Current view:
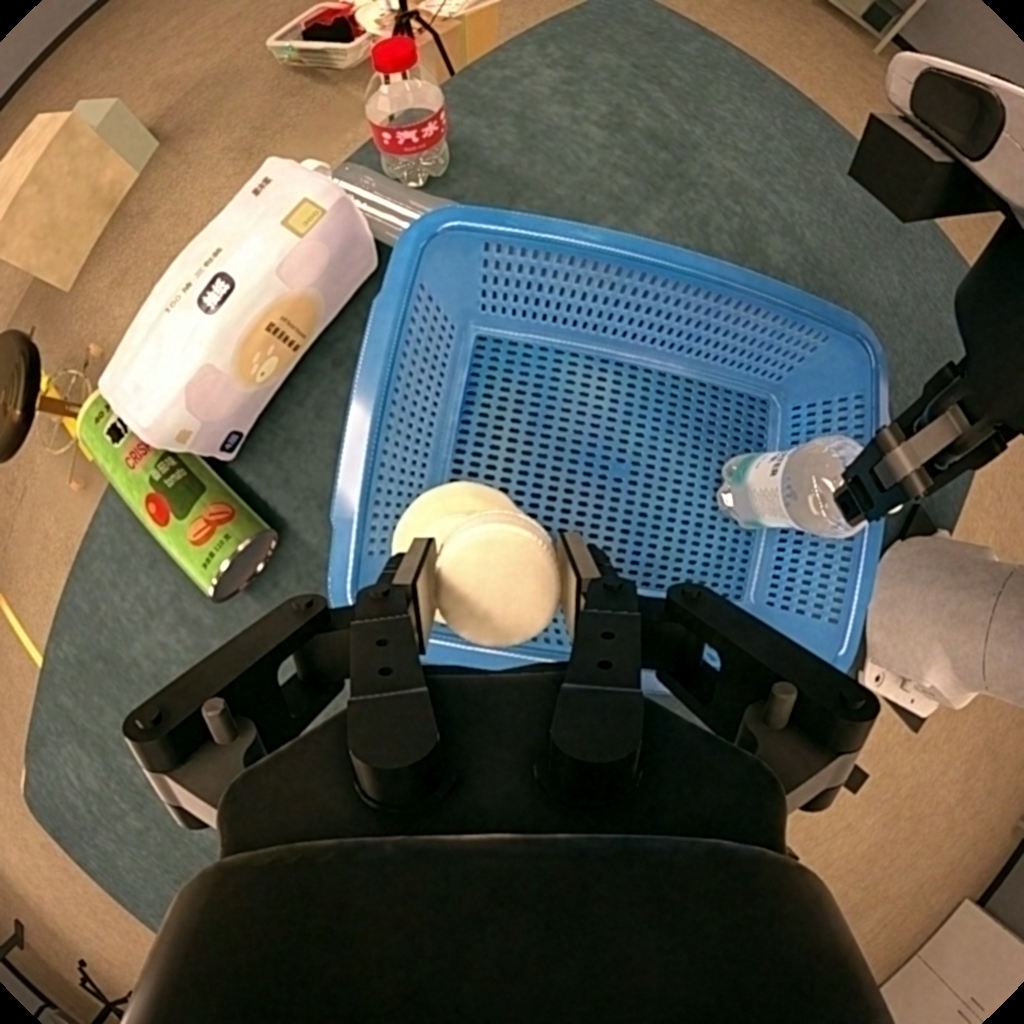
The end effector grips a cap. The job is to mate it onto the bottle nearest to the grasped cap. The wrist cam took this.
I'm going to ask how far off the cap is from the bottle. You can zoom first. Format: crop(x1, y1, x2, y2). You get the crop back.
crop(320, 450, 610, 740)
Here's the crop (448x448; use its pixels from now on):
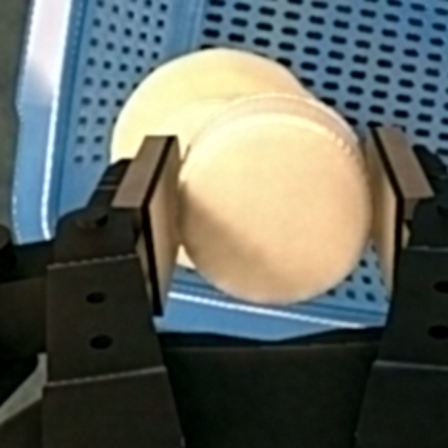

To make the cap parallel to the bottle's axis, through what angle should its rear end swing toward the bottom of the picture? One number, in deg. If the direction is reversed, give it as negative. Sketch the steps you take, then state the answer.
Leading end at (274, 181)
20 mm back along its center line: (274, 215)
If it were straight, that would be at (275, 196)
The difference has a component of 19.9 px toward the bottom of the picture
At about 5.24 px/mm, that's 19.9 / 5.24 = 3.8 mm
Its rear end leans asin(3.8 / 20) = 11° that way, so its leading end points toward the top of the picture
Answer: -11

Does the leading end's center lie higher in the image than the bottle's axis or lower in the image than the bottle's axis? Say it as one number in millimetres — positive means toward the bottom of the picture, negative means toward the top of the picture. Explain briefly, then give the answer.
Leading end at (274, 181), bottle at (214, 176)
Gap along the axis ≈ 20.5 mm
Pushed straight on, it lands at (273, 170)
Its miss has a component of 6.0 px toward the top of the picture
Scale that way ≈ 4.1 px/mm
Offset = 6.0 / 4.1 = 1.5 mm
Answer: -1.5
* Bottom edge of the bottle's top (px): (215, 247)
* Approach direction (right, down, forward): [-0.04, -0.02, 1.00]
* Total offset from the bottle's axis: 14.2 mm
